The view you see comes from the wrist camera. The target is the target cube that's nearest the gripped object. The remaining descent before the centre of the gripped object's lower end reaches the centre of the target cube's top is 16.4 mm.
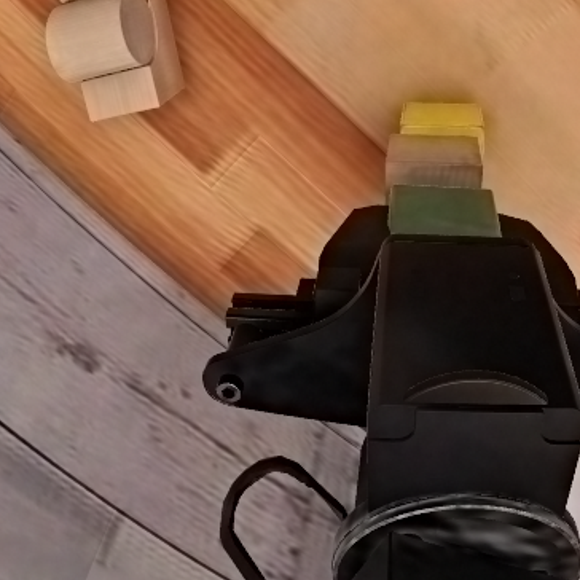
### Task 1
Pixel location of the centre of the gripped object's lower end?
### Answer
(439, 229)
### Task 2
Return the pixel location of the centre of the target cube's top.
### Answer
(432, 207)
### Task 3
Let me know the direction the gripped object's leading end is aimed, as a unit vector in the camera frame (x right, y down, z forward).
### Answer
[-0.06, -0.53, 0.85]
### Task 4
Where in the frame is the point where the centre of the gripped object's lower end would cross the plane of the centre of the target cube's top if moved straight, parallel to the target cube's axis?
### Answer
(438, 207)
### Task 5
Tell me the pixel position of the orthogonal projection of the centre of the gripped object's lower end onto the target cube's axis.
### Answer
(432, 230)
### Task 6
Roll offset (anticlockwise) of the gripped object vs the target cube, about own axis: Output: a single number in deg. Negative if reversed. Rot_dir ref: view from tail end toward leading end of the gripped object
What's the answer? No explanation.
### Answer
-1
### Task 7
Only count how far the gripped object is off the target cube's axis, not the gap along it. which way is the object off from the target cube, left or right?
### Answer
right
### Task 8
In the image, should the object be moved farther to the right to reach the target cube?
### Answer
No
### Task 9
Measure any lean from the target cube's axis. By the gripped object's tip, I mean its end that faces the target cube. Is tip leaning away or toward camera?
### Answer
toward
